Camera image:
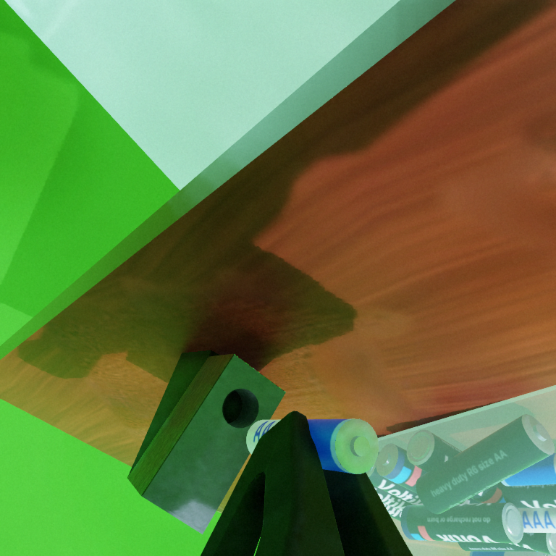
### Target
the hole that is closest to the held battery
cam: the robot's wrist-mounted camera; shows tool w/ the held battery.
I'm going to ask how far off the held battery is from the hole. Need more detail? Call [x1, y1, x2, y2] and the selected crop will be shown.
[140, 310, 380, 550]
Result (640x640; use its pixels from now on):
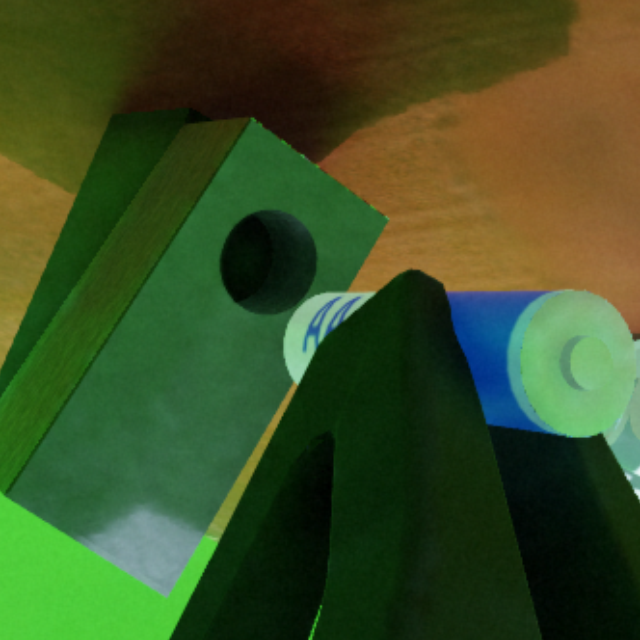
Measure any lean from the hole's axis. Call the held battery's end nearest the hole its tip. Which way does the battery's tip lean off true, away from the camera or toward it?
Toward
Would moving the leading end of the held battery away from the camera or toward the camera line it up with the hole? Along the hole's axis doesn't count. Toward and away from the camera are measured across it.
Away
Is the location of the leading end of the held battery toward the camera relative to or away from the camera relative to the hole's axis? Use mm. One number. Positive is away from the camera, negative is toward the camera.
-3.6
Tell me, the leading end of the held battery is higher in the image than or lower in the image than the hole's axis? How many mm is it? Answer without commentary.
Lower, 7.3 mm
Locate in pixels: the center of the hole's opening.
[269, 261]
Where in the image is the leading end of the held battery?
[328, 345]
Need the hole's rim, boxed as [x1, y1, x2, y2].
[220, 209, 317, 315]
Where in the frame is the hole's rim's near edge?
[221, 250]
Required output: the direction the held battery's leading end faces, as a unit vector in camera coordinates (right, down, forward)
[-0.44, 0.24, 0.86]
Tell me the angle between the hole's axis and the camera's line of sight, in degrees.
19.9 degrees
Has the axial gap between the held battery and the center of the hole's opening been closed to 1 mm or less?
No
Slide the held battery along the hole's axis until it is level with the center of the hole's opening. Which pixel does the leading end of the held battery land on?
[228, 315]
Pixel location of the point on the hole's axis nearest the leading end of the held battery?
[376, 279]
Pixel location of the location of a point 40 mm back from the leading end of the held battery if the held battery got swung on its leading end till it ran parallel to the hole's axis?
[529, 404]
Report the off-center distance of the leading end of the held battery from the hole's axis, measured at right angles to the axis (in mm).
8.2 mm
